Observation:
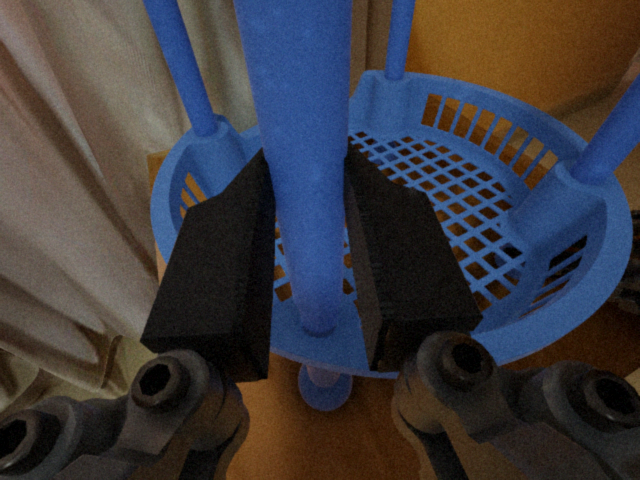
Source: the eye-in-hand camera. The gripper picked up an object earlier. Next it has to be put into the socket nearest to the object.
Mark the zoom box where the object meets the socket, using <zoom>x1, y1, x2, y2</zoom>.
<zoom>230, 210, 370, 350</zoom>
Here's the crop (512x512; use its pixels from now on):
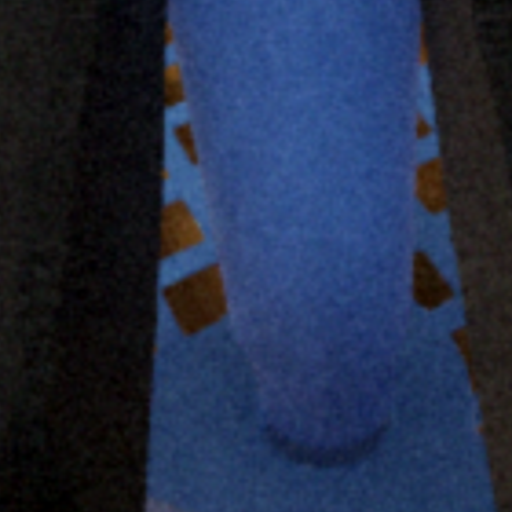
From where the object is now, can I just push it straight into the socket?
Yes. It's lined up and straight, so push it straight in.
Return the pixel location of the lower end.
(326, 387)
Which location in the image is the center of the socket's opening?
(325, 399)
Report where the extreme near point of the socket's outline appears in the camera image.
(332, 467)
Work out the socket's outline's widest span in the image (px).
141 px
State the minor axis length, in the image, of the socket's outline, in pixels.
131 px
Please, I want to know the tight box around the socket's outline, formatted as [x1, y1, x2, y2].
[255, 335, 396, 468]
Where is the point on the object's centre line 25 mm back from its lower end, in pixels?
(318, 281)
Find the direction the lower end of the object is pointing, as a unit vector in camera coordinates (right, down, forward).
[0.04, 0.67, 0.74]
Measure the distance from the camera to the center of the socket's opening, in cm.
14.8 cm
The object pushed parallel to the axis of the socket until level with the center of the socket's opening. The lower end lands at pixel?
(327, 397)
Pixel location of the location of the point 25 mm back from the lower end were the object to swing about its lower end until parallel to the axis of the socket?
(316, 286)
